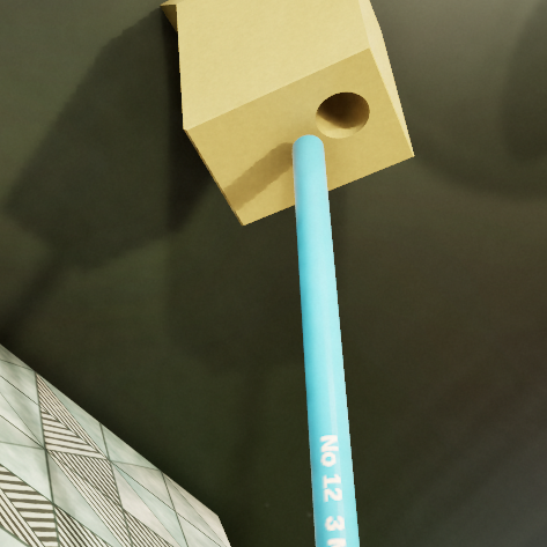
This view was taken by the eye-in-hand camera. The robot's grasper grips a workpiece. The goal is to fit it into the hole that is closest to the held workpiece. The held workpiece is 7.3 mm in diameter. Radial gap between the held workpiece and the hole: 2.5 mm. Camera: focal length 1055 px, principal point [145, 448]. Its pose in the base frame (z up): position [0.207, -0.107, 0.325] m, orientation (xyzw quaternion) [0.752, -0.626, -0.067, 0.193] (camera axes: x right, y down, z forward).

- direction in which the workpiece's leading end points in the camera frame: [0.05, -0.80, 0.60]

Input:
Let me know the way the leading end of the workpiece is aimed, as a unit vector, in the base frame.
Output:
[0.53, -0.06, -0.85]

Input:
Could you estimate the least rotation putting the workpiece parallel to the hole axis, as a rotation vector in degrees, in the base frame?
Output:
[3, 1, 2]
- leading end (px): [307, 145]

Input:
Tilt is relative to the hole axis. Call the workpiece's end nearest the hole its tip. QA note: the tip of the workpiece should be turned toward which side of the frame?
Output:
Left

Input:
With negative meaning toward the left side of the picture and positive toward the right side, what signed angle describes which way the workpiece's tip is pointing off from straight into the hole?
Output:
+3°
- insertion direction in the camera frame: [-0.01, -0.80, 0.60]
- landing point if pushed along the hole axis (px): [306, 137]

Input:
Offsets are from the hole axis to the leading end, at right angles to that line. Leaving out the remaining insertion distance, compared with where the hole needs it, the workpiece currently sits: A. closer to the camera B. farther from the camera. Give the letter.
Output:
B

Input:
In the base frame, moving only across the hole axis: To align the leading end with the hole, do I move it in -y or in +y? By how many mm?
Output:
5.9 mm -y
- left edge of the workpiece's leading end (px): [291, 149]
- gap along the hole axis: 3.3 mm

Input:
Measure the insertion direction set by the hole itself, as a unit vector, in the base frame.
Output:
[0.52, 0.00, -0.85]
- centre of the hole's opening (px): [342, 115]

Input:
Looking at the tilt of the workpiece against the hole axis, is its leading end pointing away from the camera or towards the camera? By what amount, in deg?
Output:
1° away
